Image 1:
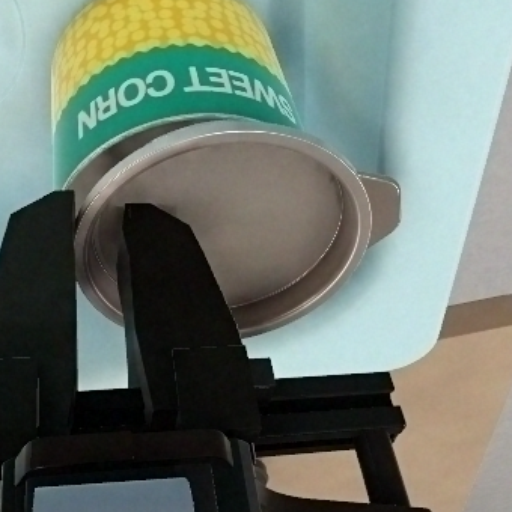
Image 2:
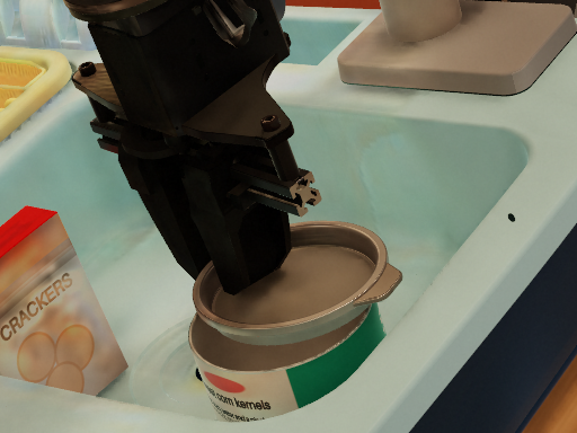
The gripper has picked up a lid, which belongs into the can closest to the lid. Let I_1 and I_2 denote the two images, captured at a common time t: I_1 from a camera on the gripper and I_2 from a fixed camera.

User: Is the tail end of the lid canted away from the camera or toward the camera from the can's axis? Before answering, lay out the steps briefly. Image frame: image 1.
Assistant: Leading end at [217, 223]
10 mm back along its center line: [225, 256]
If it were straight, that would be at [225, 258]
The difference has a component of 2.0 px toward the camera
At about 3.06 px/mm, that's 2.0 / 3.06 = 0.7 mm
Its tail end leans asin(0.7 / 10) = 4° that way, so its leading end points away from the camera
Answer: toward
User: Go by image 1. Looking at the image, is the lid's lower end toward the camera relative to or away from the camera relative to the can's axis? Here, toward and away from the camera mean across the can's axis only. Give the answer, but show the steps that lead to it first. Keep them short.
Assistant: Image 1: leading end at [217, 223], can at [191, 221]
Image 2: leading end at [295, 296], can at [279, 312]
Let g be the gap along the axis, d the offset away from image 1's camera, and s the offset to the right in image 1
s ≈ 5.5 mm
In image 1 it looks 1.5 mm out along the axis: 0.74 g + 0.67 d - 0.02 s = 1.5
In image 2 it looks 3.3 mm out along the axis: 0.83 g - 0.4 d - 0.38 s = 3.3
Solving: g = 5.0 mm, d = -3.1 mm
Answer: toward
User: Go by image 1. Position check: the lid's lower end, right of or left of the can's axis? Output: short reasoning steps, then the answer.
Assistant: Leading end at [217, 223], can at [191, 221]
Gap along the axis ≈ 5.0 mm
Pushed straight in, it lands at [214, 206]
Its miss has a component of 25.1 px right
Scale that way ≈ 4.53 px/mm
Offset = 25.1 / 4.53 = 5.5 mm
Answer: right
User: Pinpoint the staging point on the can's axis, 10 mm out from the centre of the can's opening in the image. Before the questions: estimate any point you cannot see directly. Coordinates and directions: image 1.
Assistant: [198, 255]
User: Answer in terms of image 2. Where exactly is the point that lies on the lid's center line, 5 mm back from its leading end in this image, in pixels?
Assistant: [291, 282]
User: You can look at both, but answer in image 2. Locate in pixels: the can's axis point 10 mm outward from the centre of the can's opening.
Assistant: [271, 287]
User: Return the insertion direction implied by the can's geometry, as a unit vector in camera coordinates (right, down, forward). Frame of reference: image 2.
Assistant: [0.26, 0.82, 0.51]
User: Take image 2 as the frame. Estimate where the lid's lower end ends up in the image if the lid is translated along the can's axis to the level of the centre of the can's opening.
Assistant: [299, 308]
